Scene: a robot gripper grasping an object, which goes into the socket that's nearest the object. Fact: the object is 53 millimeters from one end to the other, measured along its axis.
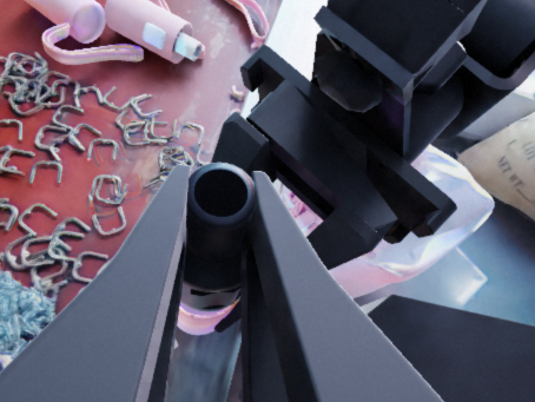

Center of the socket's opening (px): [205, 280]
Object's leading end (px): [208, 269]
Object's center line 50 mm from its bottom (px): [220, 198]
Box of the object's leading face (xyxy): [165, 230, 250, 312]
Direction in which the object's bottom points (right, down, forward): [-0.15, 0.41, 0.90]
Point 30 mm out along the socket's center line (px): [209, 258]
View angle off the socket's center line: 14 deg
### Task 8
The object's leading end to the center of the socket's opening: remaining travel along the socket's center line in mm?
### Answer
Can't tell exactly when looking along the axis: roughly 29 to 45 mm. A look from the side would help.
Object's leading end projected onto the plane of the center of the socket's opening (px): [203, 289]
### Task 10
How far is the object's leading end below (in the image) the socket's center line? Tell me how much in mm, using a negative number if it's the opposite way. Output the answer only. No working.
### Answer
+4
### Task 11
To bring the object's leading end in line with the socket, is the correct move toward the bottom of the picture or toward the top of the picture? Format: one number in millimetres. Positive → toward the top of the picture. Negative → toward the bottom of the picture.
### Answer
+4
